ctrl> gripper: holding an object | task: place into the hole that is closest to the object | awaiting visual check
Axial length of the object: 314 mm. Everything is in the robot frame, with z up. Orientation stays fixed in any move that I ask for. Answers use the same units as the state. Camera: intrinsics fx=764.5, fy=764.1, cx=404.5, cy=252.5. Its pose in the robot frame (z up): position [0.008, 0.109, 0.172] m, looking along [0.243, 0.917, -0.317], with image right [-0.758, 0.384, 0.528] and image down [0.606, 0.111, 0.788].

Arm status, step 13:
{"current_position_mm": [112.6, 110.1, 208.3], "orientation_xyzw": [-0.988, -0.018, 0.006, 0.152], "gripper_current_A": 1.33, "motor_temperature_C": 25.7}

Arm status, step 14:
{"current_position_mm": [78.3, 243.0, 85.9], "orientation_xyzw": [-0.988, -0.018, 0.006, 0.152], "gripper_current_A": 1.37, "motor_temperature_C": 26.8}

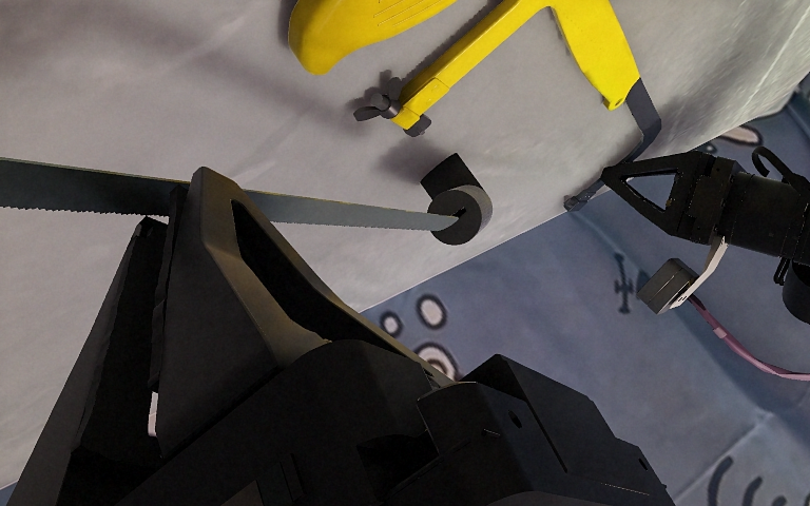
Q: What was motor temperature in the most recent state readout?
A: 26.8 C

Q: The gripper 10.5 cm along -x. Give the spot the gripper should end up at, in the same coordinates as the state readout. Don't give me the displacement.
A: [-26.7, 243.0, 85.9]

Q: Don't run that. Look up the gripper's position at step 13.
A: [112.6, 110.1, 208.3]
